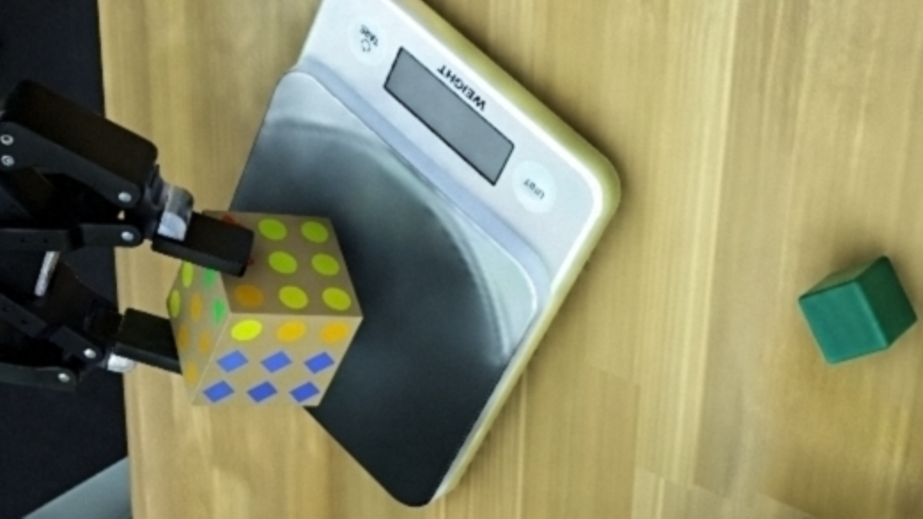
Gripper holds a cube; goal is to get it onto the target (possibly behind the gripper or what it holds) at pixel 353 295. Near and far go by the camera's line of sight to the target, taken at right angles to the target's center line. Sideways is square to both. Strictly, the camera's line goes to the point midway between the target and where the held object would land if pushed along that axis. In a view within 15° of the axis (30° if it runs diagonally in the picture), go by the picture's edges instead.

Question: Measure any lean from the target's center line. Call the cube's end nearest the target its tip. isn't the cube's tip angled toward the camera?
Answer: yes
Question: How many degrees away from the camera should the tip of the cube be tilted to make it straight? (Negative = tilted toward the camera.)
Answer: 13°
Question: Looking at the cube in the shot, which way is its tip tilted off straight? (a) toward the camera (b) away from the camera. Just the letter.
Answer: a
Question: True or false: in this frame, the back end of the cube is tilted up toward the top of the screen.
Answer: True
